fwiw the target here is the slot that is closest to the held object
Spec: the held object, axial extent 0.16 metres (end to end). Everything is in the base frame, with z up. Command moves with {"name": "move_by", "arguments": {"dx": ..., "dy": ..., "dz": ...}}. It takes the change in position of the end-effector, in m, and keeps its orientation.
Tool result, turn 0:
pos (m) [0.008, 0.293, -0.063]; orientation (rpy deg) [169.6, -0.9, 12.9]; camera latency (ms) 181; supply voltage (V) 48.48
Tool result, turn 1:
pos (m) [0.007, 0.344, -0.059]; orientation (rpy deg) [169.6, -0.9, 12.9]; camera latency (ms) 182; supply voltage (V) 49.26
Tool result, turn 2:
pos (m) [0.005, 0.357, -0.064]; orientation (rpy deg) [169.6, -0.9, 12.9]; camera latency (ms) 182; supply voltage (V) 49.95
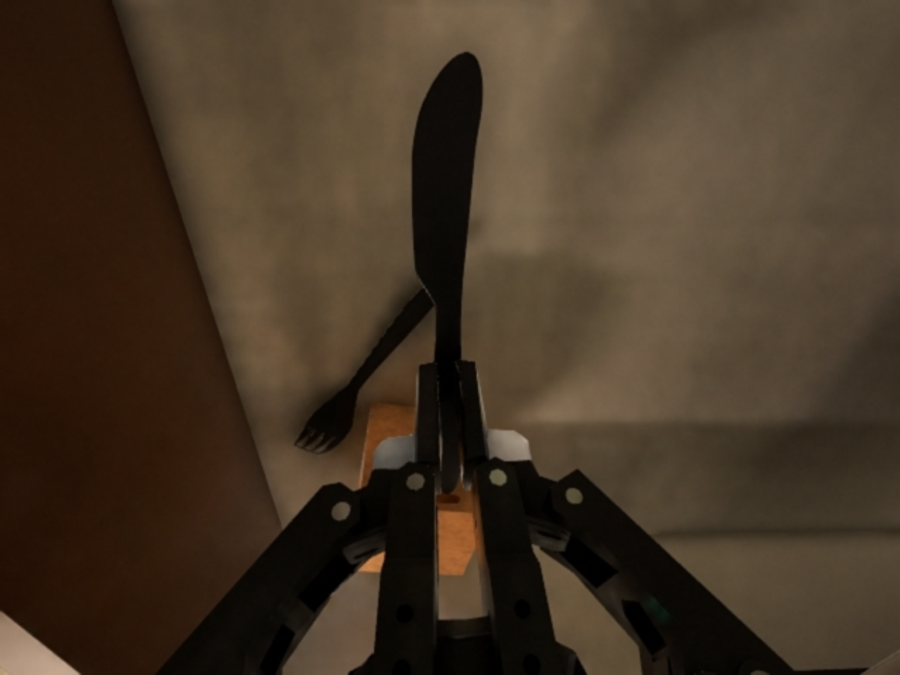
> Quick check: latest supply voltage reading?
49.95 V
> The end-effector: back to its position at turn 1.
{"name": "move_by", "arguments": {"dx": 0.002, "dy": -0.013, "dz": 0.005}}
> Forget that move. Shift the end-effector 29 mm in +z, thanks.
{"name": "move_by", "arguments": {"dx": 0.000, "dy": 0.000, "dz": 0.029}}
